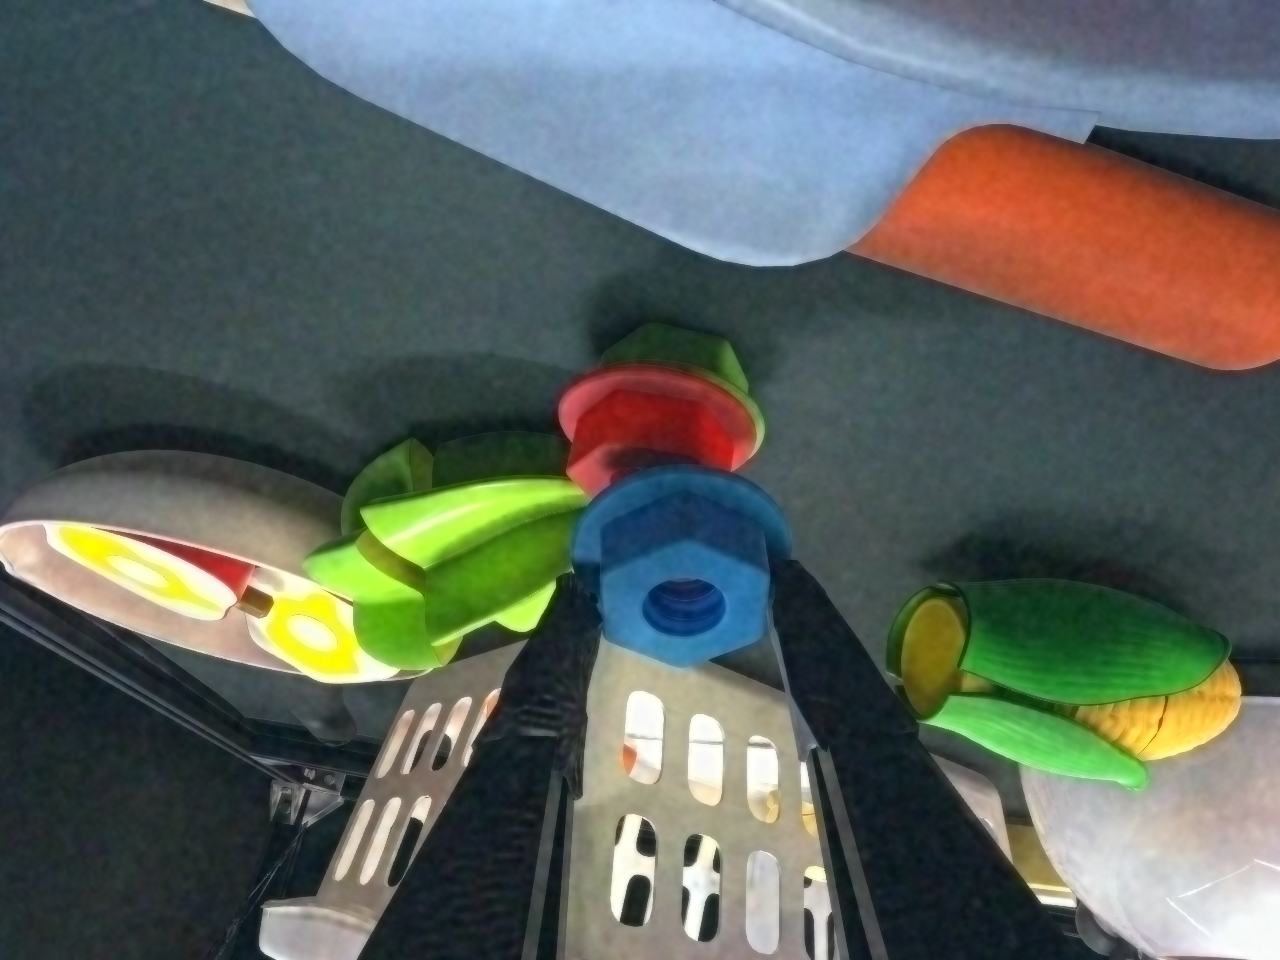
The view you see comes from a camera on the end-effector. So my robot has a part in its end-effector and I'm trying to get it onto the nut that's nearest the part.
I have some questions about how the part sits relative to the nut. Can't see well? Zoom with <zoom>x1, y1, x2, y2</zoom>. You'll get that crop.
<zoom>470, 330, 910, 770</zoom>
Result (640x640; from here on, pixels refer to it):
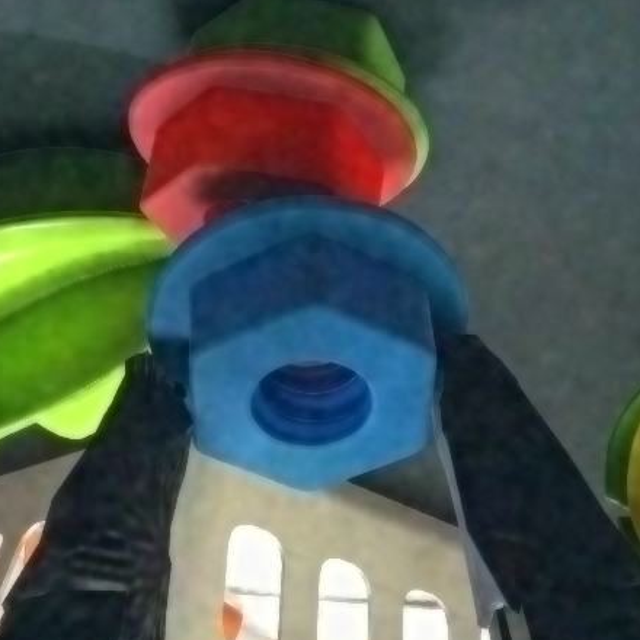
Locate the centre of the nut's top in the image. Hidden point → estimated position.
(254, 229)
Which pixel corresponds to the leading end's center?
(306, 317)
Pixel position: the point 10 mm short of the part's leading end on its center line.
(310, 383)
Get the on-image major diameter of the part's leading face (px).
320
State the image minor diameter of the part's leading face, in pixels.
236
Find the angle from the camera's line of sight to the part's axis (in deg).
43
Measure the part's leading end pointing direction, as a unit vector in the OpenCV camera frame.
[-0.01, -0.62, 0.79]
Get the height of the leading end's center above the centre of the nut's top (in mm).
11.1
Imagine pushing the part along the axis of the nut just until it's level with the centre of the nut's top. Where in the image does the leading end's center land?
(320, 228)
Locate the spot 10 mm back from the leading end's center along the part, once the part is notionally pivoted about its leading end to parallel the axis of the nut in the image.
(293, 403)
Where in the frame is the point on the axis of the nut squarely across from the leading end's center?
(238, 316)
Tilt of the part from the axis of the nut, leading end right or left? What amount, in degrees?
8° left
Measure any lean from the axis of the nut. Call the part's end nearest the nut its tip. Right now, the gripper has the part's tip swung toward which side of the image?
Left
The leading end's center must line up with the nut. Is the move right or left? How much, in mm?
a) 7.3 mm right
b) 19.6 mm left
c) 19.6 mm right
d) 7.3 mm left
d
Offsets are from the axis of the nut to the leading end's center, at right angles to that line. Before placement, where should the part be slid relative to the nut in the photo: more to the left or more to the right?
It should be slid more to the left.
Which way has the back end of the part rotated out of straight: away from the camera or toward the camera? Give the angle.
Toward the camera, 24°
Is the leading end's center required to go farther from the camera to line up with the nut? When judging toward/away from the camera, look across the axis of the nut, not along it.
yes
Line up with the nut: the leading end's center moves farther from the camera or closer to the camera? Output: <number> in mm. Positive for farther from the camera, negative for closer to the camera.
2.9
